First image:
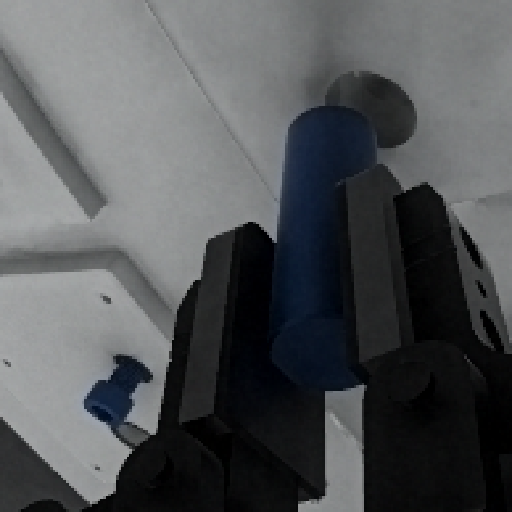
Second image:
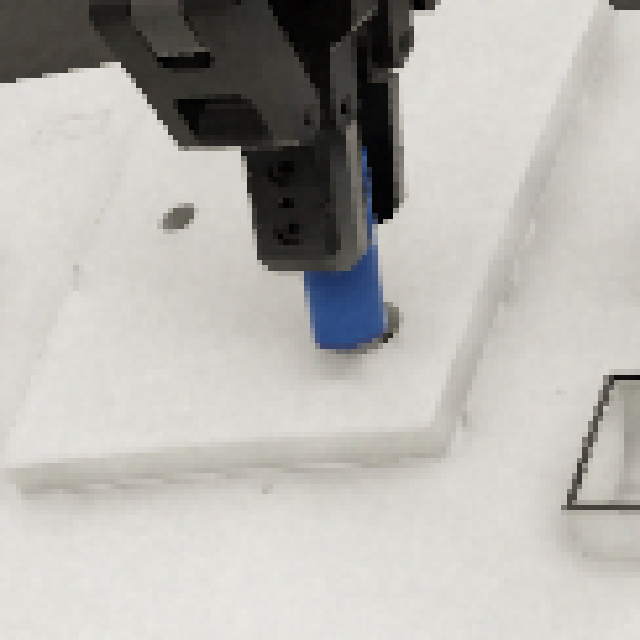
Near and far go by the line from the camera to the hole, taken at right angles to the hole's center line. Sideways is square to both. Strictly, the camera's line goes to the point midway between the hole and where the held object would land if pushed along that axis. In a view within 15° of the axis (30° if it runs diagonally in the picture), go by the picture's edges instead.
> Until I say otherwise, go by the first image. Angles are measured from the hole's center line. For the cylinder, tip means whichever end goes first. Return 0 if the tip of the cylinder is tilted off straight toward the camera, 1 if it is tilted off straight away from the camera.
1
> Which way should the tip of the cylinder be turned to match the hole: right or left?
Right
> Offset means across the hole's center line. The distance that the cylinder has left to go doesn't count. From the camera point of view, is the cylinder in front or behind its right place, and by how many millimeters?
Behind, 5.4 mm
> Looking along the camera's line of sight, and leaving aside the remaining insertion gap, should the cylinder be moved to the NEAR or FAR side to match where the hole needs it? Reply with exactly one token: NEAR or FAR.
NEAR
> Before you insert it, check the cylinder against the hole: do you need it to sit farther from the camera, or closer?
Closer
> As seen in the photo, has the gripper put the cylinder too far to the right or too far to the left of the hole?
It has put it too far to the left.
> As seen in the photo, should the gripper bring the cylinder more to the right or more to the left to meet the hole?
It should bring it more to the right.
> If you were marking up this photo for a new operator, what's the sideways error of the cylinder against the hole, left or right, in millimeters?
Left, 3.3 mm
